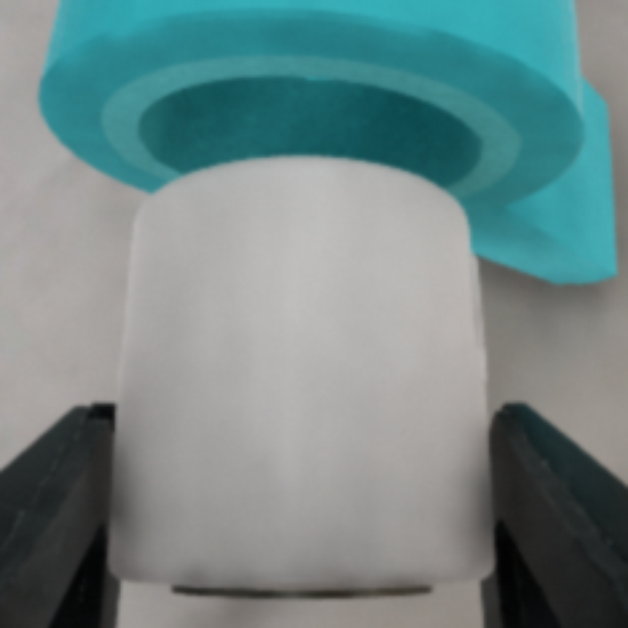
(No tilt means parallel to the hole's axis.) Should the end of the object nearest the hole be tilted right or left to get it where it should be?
right

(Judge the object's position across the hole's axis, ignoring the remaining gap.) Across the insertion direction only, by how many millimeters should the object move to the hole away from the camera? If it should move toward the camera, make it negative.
+2.5 mm

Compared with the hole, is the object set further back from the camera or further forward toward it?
Further forward

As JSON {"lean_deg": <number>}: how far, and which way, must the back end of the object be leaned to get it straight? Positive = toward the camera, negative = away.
{"lean_deg": -8}

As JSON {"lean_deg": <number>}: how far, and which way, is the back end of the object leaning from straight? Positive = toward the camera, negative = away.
{"lean_deg": 8}

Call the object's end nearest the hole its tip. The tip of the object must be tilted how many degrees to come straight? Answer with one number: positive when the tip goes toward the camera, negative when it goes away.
+8°
